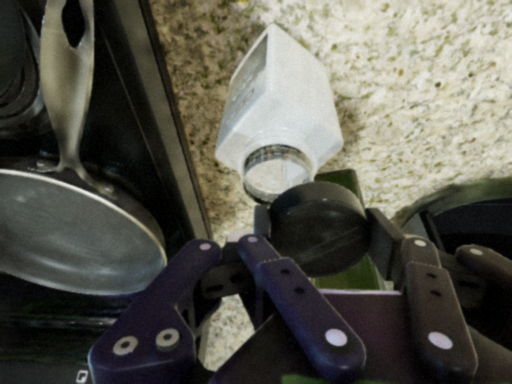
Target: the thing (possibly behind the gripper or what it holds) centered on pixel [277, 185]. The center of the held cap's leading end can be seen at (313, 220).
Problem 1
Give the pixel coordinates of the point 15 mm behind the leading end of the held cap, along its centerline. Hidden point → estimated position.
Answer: (317, 239)
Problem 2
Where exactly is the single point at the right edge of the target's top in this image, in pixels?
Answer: (314, 183)
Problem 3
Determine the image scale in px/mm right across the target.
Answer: 1.5
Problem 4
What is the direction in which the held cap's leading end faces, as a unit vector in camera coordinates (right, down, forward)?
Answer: [0.03, -0.58, 0.81]
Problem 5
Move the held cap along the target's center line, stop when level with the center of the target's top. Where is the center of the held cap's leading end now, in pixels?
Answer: (309, 178)
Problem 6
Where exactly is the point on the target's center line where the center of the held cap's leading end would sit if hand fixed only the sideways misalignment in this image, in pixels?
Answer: (277, 227)
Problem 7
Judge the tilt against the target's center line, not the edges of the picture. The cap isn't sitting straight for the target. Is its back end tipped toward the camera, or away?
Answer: Toward
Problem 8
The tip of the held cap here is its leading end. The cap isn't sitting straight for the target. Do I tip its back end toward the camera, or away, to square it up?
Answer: Away
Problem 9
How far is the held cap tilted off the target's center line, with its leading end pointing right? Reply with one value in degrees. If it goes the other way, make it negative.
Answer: -3
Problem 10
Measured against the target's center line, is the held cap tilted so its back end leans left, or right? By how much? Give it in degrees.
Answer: right, 3°
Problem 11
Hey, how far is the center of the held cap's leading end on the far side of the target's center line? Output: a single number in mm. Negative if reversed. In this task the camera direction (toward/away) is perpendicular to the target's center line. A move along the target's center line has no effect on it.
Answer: -5.4
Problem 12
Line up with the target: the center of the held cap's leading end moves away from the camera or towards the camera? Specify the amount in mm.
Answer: away, 5.4 mm
